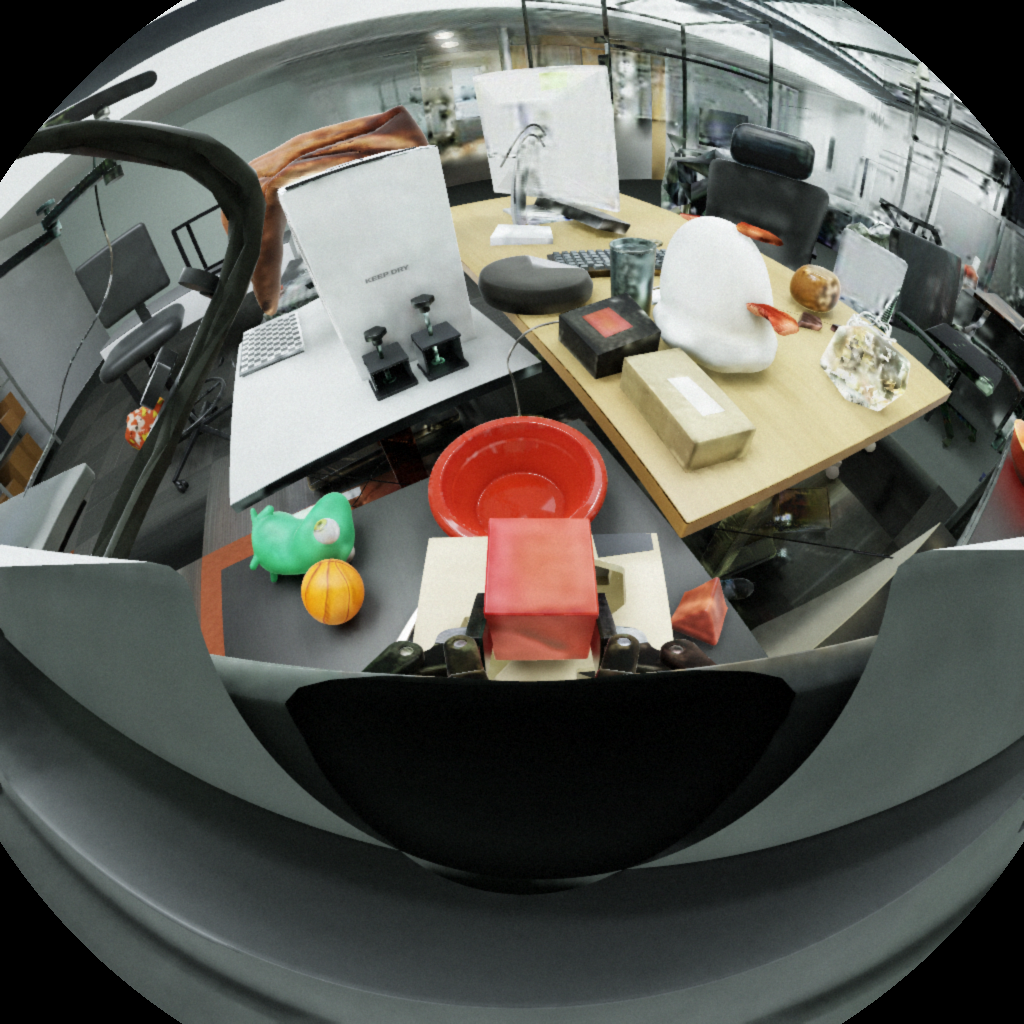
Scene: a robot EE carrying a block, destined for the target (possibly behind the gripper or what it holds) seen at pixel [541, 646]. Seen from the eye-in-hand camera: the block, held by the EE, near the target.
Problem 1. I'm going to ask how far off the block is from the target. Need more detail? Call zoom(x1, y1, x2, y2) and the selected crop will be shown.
zoom(270, 440, 750, 920)
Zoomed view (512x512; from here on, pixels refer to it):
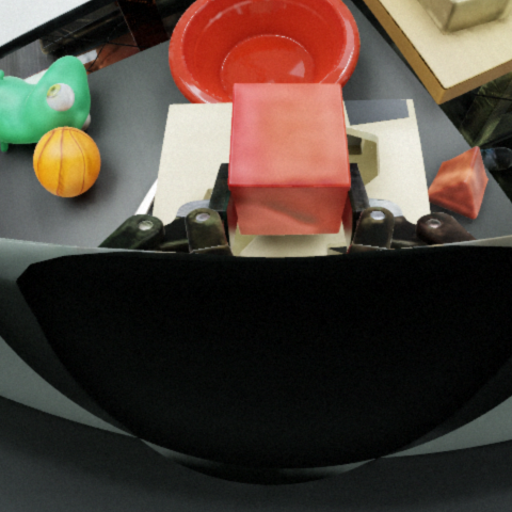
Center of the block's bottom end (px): (288, 188)
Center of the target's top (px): (289, 220)
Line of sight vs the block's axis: 23 degrees
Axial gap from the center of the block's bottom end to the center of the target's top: 14.6 mm
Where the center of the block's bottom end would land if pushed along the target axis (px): (289, 199)
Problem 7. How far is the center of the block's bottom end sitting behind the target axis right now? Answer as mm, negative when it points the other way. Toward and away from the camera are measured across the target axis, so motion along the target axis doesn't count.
11.2
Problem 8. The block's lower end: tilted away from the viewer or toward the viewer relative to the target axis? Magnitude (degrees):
Toward, 1 degree
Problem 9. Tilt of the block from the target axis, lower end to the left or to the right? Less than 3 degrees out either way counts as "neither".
neither
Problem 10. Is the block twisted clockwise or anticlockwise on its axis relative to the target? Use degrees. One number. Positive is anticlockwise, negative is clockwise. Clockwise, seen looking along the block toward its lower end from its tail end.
1
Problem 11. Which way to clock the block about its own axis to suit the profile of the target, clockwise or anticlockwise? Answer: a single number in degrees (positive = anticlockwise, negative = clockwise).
-1
